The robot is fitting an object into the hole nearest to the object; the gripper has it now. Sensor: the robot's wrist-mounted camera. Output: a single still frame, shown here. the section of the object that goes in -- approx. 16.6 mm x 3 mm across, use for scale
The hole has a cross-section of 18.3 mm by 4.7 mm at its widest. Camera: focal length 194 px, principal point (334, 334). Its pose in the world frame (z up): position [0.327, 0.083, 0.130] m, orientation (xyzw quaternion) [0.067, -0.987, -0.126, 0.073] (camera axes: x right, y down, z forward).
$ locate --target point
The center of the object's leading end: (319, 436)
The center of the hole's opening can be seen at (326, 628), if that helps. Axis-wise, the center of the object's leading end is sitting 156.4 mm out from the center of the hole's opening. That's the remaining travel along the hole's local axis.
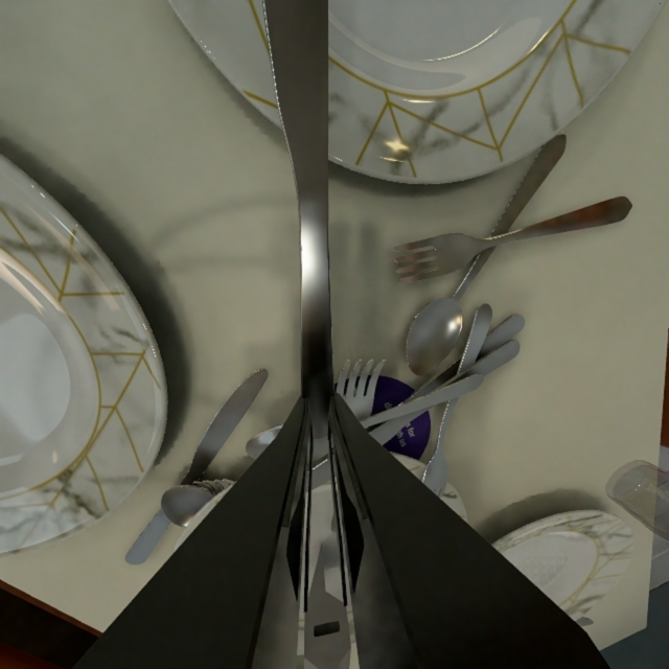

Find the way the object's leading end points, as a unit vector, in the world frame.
[-0.16, 0.98, -0.09]
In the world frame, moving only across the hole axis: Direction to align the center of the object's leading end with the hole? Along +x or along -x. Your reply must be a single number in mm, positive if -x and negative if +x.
+5.5
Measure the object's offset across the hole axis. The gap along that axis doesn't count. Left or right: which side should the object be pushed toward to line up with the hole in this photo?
right
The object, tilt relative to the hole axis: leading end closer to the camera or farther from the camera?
farther
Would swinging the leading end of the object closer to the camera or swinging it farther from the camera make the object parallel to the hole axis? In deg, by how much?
5.4° closer
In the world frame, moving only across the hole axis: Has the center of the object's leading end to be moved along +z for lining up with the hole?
yes
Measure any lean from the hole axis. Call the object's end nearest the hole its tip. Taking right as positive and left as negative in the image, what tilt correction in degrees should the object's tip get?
-1.6°
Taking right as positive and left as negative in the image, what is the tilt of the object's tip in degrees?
1.6°
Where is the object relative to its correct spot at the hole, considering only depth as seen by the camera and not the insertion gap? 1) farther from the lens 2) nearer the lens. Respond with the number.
1
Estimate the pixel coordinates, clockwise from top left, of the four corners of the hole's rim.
(313, 625), (339, 620), (340, 631), (313, 637)
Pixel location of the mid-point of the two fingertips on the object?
(318, 405)
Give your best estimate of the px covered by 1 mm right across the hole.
1.4
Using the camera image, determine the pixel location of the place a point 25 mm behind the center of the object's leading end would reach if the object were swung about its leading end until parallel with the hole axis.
(319, 393)
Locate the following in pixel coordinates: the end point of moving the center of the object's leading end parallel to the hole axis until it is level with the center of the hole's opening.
(318, 616)
